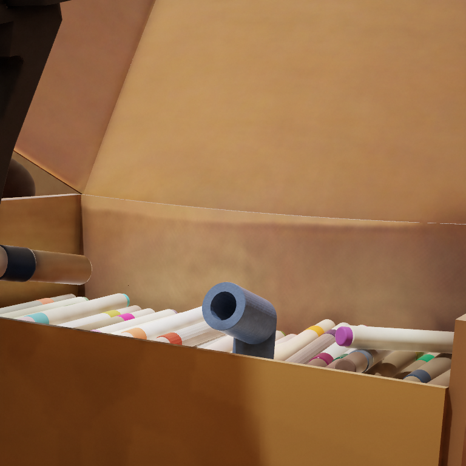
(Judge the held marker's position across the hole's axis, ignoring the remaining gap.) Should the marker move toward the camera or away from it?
toward
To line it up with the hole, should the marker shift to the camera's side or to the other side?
the camera's side
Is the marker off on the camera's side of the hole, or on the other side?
the other side
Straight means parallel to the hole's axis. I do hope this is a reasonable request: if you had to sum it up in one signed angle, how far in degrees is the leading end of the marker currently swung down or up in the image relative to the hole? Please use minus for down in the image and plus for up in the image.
+12.5°
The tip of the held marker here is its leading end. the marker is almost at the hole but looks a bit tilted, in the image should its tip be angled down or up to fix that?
its tip should be angled down.
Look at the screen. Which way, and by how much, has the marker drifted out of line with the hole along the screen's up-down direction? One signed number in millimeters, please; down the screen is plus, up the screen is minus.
+9 mm
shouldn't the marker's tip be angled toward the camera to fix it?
no
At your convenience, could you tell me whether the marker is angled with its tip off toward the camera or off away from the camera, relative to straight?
Toward
